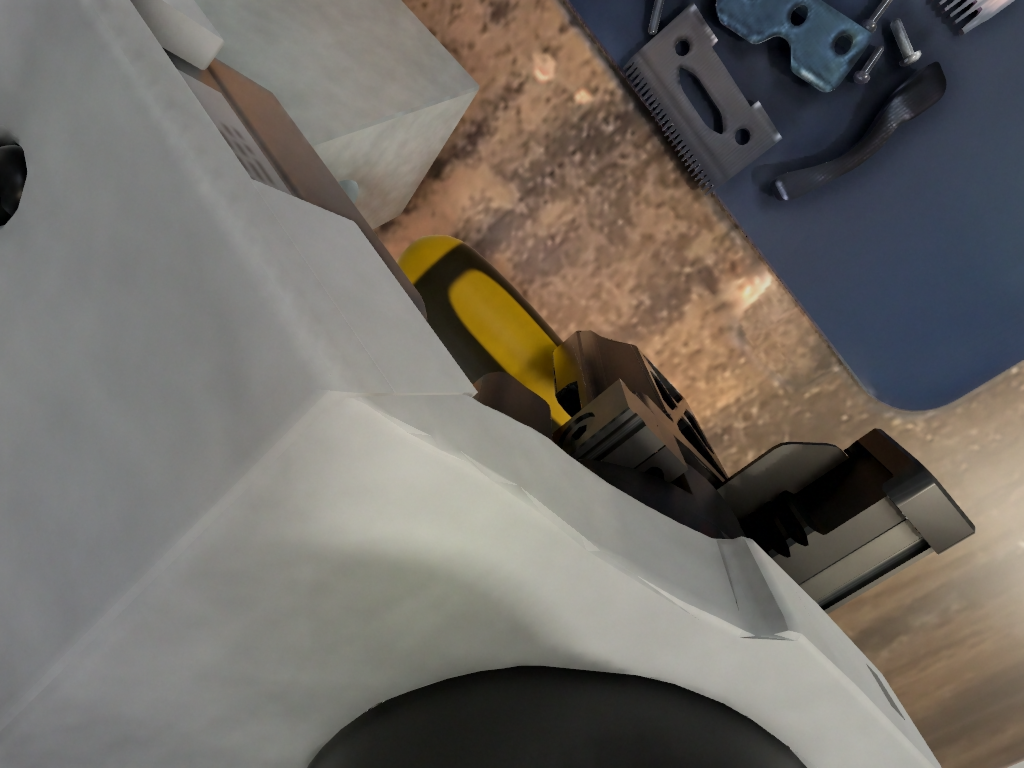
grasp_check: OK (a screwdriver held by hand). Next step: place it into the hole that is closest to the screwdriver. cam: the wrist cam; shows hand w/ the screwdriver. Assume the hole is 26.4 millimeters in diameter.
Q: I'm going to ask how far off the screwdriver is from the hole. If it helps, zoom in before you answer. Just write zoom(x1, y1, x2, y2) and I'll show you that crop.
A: zoom(160, 70, 600, 510)
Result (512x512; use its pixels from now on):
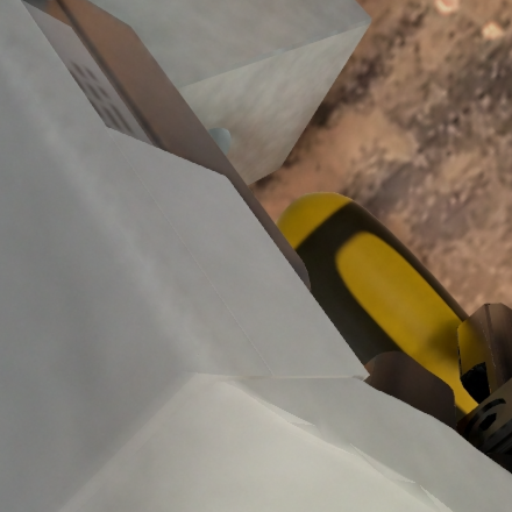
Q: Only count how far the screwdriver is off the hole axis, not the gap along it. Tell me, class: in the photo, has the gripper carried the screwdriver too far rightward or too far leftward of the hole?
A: It has carried it too far rightward.
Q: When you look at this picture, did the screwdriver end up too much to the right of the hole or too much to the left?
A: right
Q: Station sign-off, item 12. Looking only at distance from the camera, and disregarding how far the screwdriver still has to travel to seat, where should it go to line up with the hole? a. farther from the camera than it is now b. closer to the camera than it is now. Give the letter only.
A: b
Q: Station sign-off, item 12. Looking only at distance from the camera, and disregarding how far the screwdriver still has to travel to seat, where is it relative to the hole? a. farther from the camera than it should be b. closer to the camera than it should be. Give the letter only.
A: a
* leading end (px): x=288, y=206
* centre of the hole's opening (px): x=180, y=178
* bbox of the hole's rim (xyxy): [126, 127, 230, 226]
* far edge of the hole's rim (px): x=197, y=192
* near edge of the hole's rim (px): x=159, y=161
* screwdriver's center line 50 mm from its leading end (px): x=443, y=372
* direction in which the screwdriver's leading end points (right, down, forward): [-0.68, -0.73, -0.08]
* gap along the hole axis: 0.015 m
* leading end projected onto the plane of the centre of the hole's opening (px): x=239, y=154
